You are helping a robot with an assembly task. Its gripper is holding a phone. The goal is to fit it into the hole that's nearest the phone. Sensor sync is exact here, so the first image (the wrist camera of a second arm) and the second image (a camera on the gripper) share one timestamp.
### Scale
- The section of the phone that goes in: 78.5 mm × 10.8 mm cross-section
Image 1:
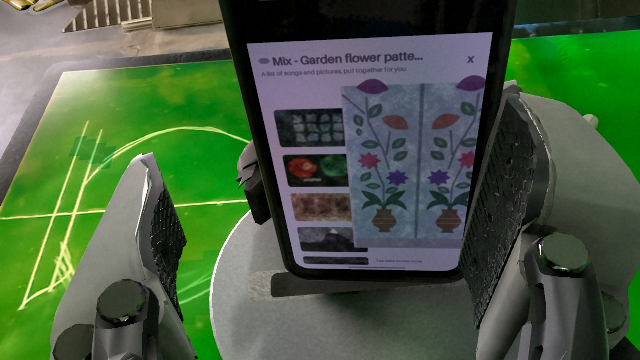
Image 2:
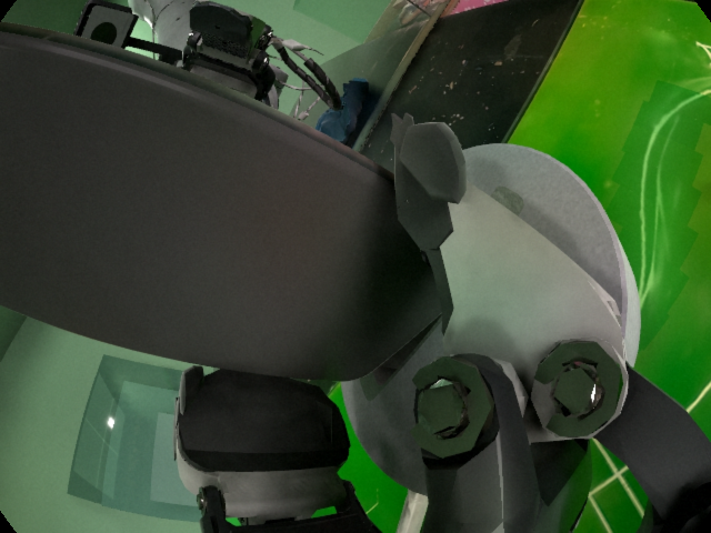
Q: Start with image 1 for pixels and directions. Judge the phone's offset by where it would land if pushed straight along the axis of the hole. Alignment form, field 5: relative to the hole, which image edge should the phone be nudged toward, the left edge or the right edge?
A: Left edge
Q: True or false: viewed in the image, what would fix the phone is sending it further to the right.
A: False
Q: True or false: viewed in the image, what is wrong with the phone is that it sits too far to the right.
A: True
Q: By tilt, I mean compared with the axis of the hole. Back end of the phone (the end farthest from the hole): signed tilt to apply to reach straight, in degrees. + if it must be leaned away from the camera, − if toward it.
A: -5°
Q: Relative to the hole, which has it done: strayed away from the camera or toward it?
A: away
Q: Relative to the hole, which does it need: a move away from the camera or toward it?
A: toward
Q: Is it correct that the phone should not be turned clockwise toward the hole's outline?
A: Yes
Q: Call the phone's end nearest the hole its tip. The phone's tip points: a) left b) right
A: b
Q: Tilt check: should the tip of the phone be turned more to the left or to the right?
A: left
